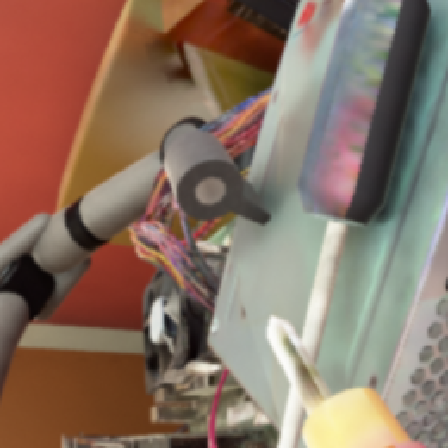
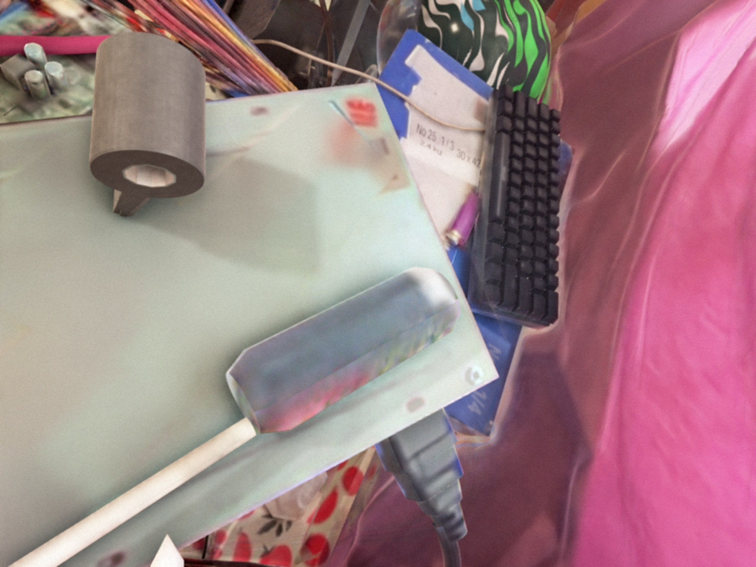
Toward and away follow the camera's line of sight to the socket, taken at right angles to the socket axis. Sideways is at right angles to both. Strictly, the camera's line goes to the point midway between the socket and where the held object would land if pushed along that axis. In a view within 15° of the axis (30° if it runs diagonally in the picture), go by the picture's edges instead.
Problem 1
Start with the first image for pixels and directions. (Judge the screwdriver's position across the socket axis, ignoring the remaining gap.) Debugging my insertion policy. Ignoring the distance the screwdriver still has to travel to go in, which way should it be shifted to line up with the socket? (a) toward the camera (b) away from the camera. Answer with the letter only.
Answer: b

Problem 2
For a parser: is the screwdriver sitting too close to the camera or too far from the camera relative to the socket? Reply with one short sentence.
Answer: It is too close to the camera.

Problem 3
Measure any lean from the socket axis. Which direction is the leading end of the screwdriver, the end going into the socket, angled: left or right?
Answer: left
